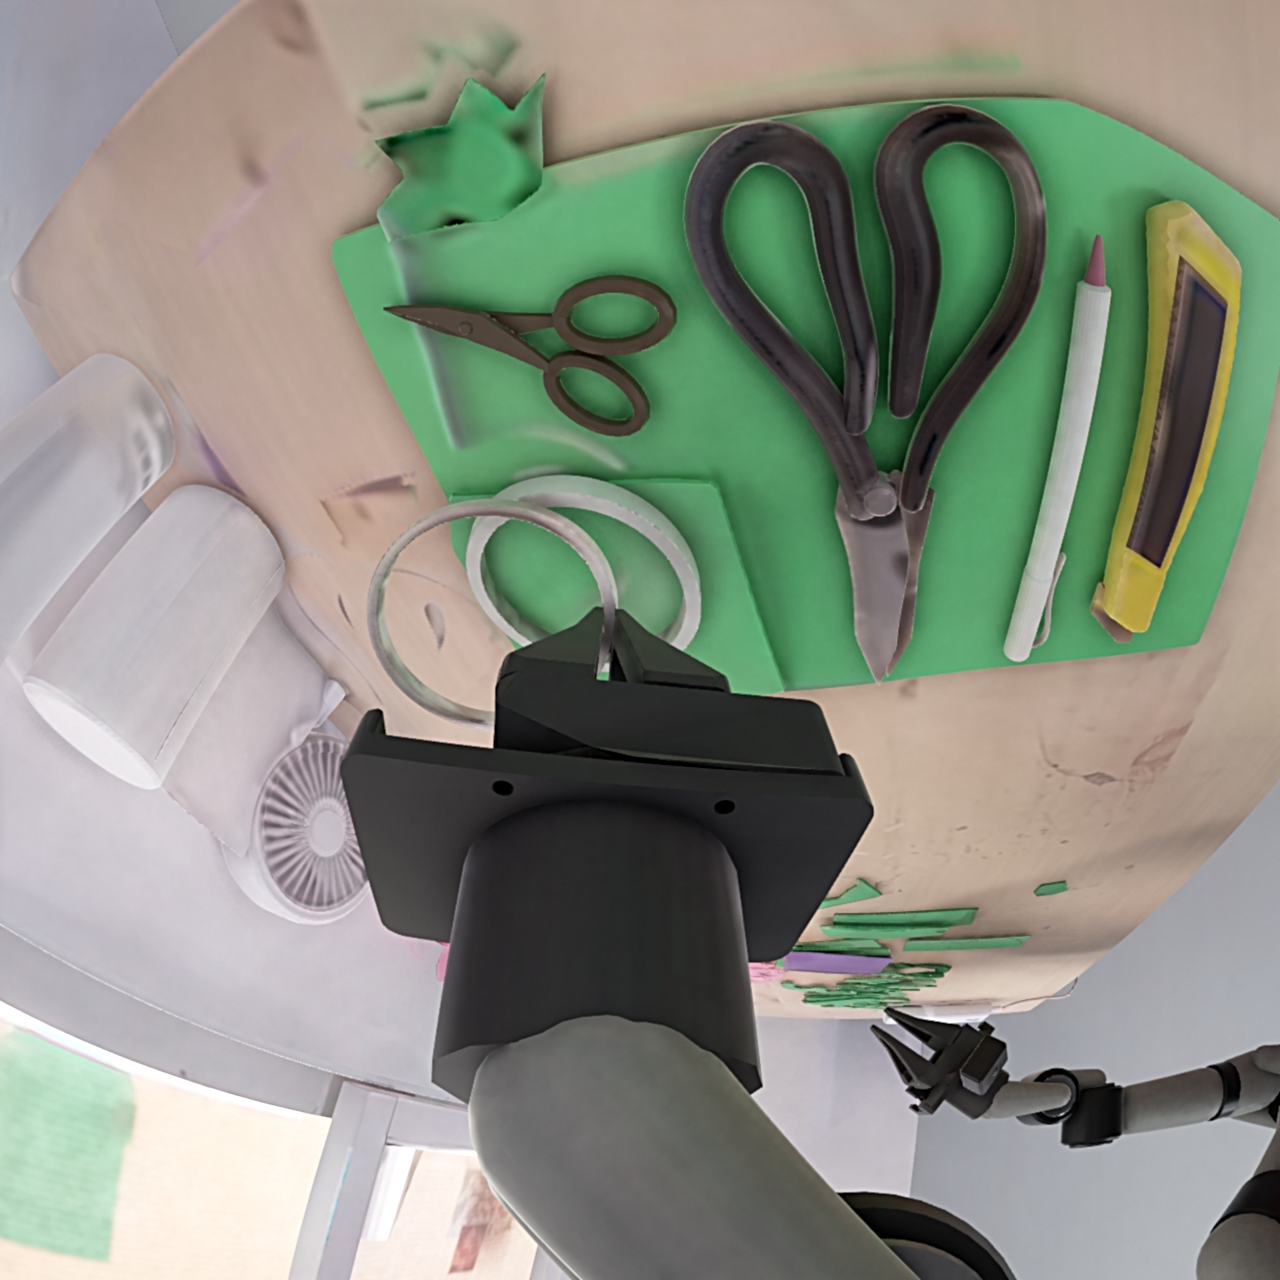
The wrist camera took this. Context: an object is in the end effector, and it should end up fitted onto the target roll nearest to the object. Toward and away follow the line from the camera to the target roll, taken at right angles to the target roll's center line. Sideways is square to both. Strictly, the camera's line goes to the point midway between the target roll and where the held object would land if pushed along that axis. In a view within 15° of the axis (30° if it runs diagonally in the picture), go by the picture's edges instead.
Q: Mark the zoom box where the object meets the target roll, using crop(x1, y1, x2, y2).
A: crop(200, 230, 850, 880)
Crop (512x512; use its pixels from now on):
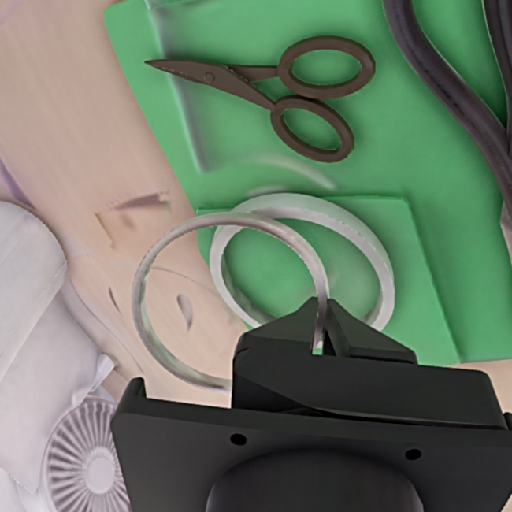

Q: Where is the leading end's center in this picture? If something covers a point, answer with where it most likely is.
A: (229, 302)

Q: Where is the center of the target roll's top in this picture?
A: (300, 287)

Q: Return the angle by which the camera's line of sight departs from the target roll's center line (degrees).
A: 47

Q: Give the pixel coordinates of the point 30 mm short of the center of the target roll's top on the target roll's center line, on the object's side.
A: (282, 338)

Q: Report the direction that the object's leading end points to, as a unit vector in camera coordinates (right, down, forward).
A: [-0.02, -0.42, 0.91]

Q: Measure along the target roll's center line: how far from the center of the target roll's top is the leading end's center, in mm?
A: 18.3 mm

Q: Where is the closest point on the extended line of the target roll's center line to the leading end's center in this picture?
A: (290, 317)

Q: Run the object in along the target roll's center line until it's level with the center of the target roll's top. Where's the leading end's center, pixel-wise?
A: (243, 273)

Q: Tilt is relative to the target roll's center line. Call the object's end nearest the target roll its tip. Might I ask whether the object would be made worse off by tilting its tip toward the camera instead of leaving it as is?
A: No

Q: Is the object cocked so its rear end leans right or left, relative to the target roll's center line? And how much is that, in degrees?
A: 1° right

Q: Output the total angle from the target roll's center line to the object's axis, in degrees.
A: 26
